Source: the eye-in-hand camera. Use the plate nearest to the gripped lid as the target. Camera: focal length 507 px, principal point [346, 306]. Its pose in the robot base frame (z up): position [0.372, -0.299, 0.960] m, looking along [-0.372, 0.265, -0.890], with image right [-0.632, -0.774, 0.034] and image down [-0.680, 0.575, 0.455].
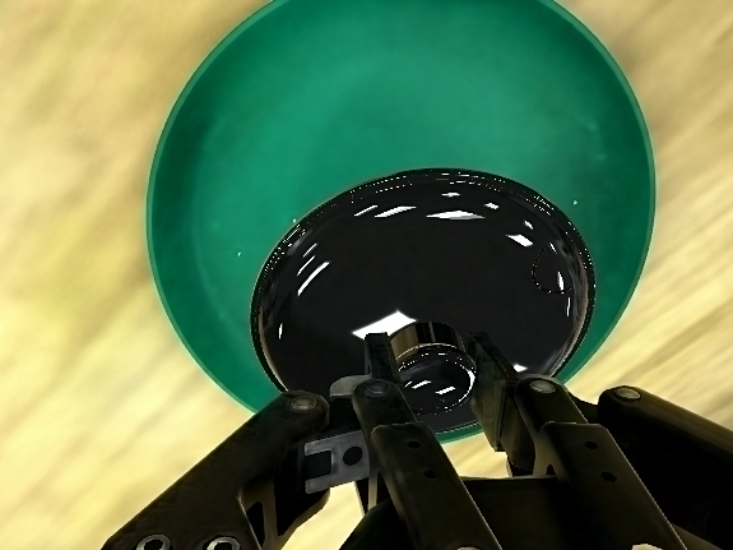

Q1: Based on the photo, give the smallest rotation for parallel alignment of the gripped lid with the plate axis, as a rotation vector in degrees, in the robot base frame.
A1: [7, 9, 0]
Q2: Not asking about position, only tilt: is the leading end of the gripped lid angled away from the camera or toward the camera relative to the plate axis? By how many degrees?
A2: 11° toward
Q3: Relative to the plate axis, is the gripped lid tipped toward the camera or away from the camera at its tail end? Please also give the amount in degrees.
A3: 11° away
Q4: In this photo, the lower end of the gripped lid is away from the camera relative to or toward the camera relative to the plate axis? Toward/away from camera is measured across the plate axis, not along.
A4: away
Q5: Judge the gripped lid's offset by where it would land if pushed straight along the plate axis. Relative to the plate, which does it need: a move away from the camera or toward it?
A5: toward
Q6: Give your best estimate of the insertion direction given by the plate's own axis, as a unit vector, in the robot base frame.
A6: [0.00, 0.00, -1.00]
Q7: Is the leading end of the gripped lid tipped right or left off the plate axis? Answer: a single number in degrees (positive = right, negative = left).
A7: 4
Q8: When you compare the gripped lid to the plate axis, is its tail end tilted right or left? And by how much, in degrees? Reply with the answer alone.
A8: 4° left
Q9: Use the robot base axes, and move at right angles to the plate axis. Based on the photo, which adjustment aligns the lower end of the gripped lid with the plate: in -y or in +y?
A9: -y
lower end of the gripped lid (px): [420, 328]
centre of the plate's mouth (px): [402, 260]
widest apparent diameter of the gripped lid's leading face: 347 px
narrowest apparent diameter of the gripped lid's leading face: 261 px
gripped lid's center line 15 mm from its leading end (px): [426, 357]
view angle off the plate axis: 23°
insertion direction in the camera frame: [-0.03, -0.45, 0.89]
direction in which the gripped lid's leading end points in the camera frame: [-0.03, -0.62, 0.78]
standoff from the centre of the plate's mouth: 15.9 mm
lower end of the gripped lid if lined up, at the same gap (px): [408, 277]
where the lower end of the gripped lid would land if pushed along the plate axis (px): [413, 308]
